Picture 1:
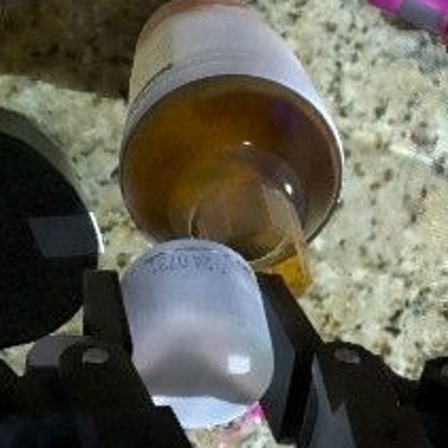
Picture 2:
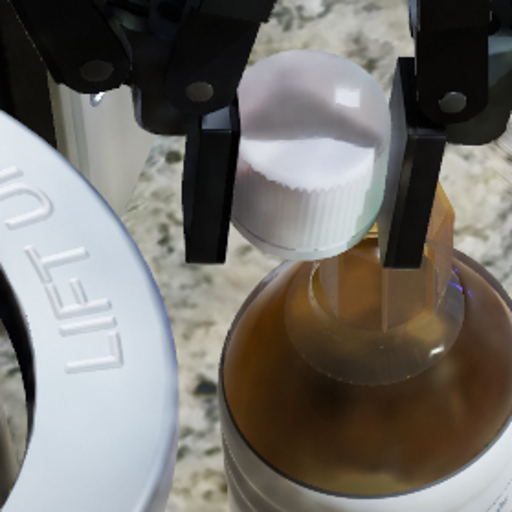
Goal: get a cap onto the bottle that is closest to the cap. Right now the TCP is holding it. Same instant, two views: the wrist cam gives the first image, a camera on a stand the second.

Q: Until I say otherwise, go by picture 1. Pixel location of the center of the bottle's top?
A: (258, 274)
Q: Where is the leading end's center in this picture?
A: (188, 298)
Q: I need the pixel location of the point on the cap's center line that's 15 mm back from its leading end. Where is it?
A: (192, 344)
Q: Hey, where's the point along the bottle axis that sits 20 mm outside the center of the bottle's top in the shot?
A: (267, 323)
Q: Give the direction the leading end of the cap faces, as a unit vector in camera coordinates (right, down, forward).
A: [0.06, -0.58, 0.81]
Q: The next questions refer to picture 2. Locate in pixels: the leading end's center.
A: (302, 190)
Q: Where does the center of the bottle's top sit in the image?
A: (386, 210)
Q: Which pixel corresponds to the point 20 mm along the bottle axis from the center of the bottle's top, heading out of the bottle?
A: (386, 144)
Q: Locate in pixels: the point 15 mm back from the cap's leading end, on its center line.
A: (305, 145)
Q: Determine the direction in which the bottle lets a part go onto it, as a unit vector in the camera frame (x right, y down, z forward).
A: [0.00, 0.57, 0.82]
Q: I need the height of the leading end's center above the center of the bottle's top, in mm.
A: 10.0
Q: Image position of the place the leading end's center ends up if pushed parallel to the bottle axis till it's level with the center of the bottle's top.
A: (303, 222)
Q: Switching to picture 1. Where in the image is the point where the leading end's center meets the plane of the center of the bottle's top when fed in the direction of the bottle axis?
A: (187, 275)
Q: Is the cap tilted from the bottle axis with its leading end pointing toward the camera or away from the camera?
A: toward
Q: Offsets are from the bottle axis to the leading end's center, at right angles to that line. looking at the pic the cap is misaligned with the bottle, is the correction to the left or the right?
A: to the right
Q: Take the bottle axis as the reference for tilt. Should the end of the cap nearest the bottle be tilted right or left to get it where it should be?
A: right
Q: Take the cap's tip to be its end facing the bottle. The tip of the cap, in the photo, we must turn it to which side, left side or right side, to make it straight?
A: right
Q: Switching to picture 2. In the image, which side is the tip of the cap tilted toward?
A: Left
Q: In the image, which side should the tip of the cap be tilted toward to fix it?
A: Right
